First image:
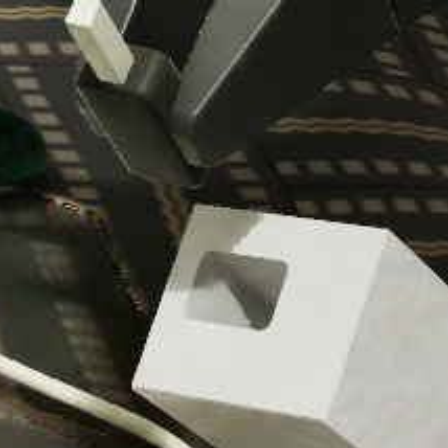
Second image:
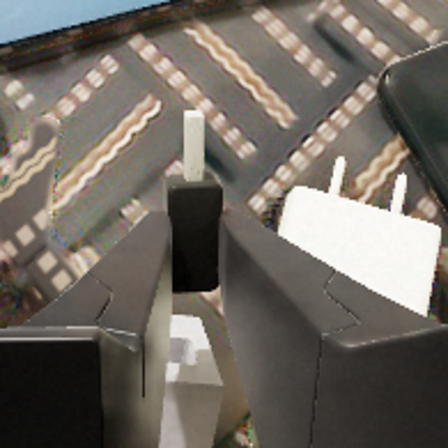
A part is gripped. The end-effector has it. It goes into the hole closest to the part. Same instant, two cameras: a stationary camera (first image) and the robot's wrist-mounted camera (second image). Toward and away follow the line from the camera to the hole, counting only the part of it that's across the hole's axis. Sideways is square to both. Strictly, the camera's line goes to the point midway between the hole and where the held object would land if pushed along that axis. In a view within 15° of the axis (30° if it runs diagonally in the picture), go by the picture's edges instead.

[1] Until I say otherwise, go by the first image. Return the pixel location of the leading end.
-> (176, 162)
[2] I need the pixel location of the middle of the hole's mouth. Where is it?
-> (235, 290)
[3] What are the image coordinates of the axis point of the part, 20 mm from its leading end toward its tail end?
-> (128, 82)
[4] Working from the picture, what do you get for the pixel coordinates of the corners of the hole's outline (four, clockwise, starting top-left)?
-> (204, 249), (291, 261), (267, 332), (180, 318)
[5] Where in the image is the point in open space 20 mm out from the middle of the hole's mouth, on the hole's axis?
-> (162, 230)
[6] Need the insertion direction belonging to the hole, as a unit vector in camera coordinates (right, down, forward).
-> [0.44, 0.36, 0.82]
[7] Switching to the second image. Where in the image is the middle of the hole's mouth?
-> (165, 348)
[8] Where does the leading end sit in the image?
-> (191, 284)
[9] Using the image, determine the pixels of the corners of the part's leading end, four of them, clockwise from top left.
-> (163, 276), (213, 274), (220, 293), (167, 296)
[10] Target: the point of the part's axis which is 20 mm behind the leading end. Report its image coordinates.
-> (193, 196)
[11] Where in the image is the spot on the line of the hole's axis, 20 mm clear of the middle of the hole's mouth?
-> (180, 268)
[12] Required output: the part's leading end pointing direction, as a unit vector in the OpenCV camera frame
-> [0.00, 0.96, 0.28]
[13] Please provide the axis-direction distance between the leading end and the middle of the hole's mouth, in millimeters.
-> 20.7 mm
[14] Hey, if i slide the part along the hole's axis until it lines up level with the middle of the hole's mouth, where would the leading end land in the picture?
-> (174, 374)
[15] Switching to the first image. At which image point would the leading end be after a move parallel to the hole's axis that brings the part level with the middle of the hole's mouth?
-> (251, 227)
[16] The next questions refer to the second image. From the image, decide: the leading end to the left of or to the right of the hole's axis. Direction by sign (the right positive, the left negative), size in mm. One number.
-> 3.1
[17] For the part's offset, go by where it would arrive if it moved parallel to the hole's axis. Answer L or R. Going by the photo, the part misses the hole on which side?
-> R
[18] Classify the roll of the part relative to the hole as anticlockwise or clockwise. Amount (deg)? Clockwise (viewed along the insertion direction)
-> 0°
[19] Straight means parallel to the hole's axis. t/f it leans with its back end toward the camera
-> true
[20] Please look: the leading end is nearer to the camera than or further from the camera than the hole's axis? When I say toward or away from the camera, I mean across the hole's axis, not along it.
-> nearer
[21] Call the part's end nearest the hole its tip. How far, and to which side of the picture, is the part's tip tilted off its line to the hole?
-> 9° to the right
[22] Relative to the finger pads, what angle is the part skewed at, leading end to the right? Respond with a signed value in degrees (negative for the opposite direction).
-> 0
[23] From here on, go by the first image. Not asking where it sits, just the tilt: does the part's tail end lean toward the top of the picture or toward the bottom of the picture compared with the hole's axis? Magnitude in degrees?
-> up, 10°
